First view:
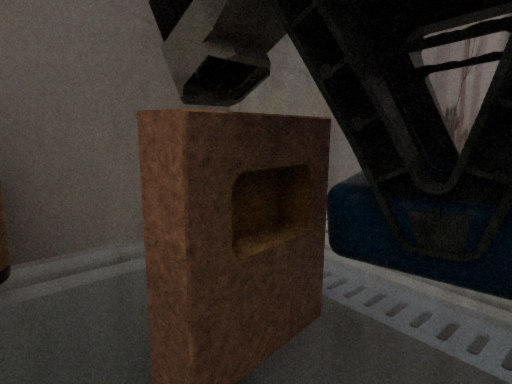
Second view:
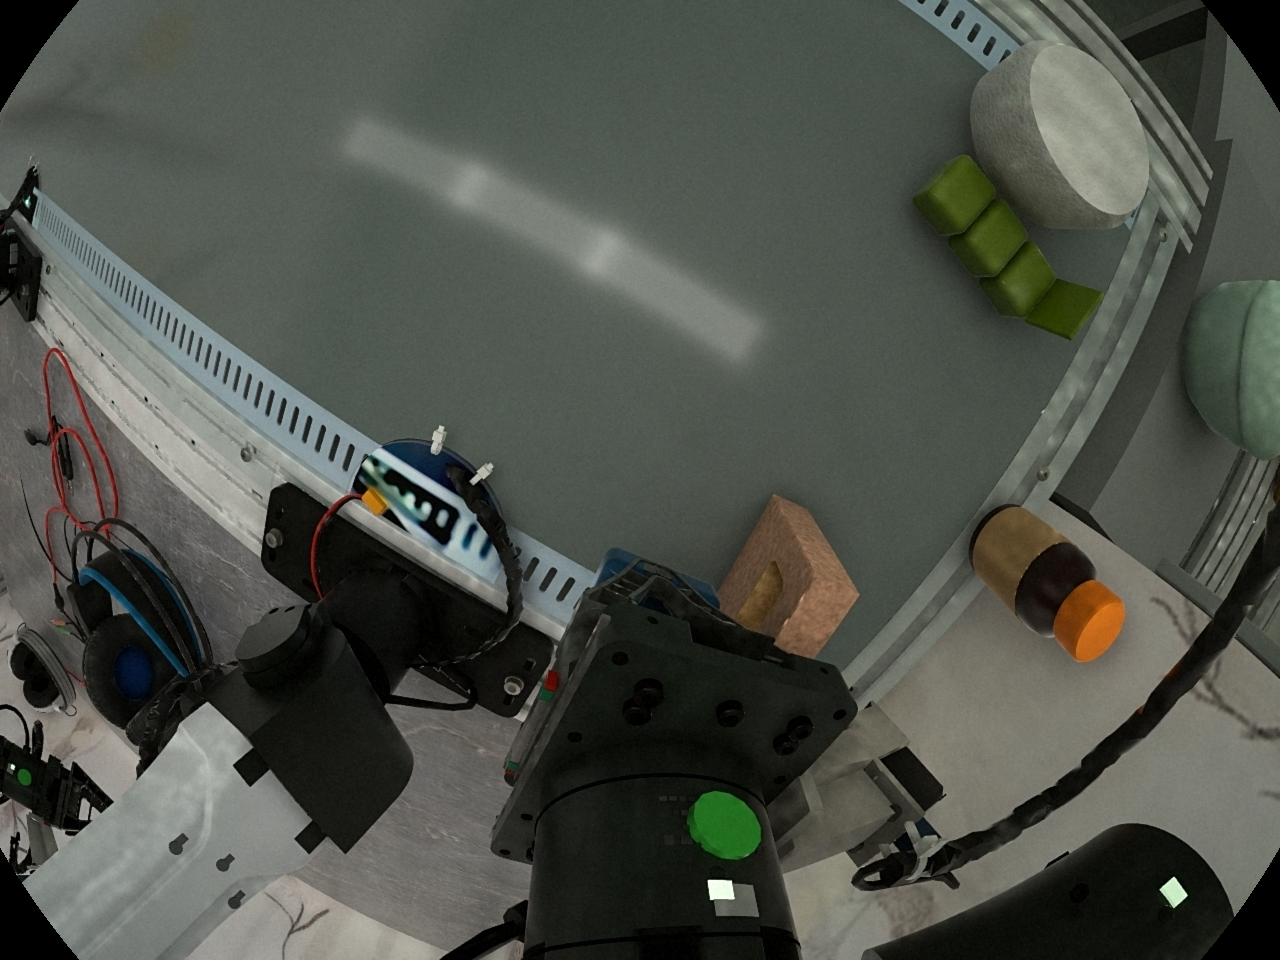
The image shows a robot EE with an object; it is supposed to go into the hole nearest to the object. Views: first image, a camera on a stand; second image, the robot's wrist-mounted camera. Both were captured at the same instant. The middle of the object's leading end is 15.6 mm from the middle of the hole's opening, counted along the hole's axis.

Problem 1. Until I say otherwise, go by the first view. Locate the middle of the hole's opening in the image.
(276, 207)
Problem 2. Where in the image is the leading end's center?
(350, 203)
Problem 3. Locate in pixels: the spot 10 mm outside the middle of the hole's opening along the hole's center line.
(303, 212)
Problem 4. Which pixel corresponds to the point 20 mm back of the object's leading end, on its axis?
(416, 212)
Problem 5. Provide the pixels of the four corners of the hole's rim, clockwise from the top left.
(231, 173), (312, 162), (309, 231), (231, 263)
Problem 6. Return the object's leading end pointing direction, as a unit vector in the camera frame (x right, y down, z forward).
[-0.75, -0.11, 0.66]
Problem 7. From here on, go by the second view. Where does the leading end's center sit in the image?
(702, 629)
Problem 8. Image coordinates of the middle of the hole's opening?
(755, 608)
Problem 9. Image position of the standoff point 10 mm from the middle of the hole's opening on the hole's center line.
(734, 600)
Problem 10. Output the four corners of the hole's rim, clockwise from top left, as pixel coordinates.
(773, 556), (785, 586), (736, 660), (730, 625)
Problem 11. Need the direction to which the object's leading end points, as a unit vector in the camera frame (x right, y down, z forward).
[0.92, 0.39, 0.11]
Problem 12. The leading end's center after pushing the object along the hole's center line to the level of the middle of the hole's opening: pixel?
(735, 641)
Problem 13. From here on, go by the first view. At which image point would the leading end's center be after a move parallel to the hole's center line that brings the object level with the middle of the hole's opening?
(308, 196)
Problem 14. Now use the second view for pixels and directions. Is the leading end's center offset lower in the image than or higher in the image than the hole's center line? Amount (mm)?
16.0 mm lower
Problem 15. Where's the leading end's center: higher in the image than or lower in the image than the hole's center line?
Lower
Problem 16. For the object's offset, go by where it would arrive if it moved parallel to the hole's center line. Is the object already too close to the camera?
No
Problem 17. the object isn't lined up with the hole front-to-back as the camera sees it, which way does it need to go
forward, toward the camera
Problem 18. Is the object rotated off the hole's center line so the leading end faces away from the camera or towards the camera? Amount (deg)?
1 degree away
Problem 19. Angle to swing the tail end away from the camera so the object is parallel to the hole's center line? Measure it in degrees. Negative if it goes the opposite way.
+1
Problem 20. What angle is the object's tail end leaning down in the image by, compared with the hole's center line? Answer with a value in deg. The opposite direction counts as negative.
+1
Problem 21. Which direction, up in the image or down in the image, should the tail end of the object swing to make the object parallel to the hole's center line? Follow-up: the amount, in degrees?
1 degree up
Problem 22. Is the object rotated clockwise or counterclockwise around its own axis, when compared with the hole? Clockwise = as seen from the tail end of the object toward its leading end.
Counterclockwise
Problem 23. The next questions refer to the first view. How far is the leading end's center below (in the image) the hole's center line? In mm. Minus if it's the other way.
-5.4
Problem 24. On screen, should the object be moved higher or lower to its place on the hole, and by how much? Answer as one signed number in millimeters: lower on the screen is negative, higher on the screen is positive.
-5.4 mm
